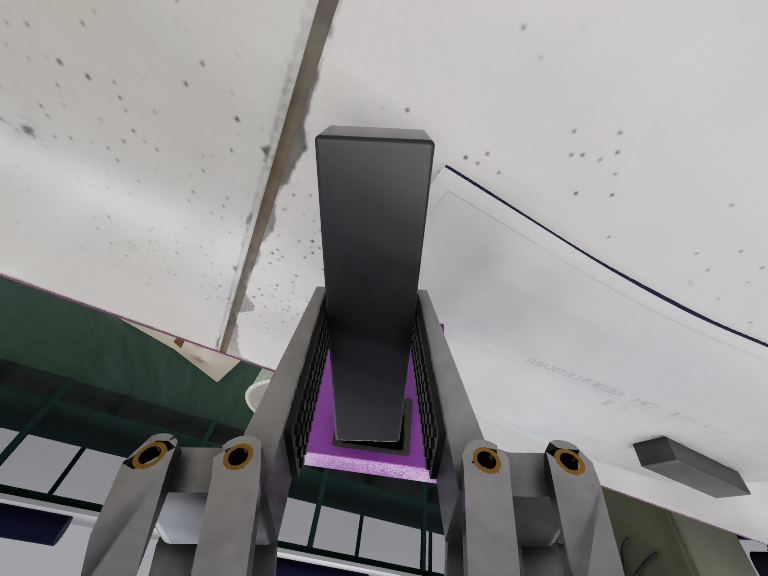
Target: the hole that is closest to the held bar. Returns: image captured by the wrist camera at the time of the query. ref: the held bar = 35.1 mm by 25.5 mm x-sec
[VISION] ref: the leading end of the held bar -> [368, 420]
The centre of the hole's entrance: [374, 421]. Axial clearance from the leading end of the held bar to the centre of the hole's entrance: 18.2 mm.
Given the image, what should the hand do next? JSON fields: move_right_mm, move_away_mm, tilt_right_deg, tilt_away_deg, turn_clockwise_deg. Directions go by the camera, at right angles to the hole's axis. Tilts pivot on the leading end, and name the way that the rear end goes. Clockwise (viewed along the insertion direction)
{"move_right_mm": 3.4, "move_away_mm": 7.0, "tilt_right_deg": -1, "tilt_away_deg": -12, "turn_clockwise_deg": 6}
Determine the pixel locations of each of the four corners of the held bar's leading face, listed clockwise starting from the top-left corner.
[341, 401], [398, 403], [399, 442], [335, 440]
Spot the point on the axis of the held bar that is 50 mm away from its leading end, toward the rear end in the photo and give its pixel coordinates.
[370, 359]
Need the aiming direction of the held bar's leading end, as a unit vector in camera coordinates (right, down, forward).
[-0.04, 0.84, 0.55]
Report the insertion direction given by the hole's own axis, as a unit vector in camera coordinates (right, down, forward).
[-0.03, 0.70, 0.72]
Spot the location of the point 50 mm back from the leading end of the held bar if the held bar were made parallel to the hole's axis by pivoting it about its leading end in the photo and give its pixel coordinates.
[367, 378]
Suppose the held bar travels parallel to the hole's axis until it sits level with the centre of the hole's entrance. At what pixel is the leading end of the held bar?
[368, 432]
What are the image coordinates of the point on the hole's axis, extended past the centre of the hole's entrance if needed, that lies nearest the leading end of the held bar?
[374, 408]
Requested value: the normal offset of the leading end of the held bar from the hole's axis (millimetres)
7.8 mm
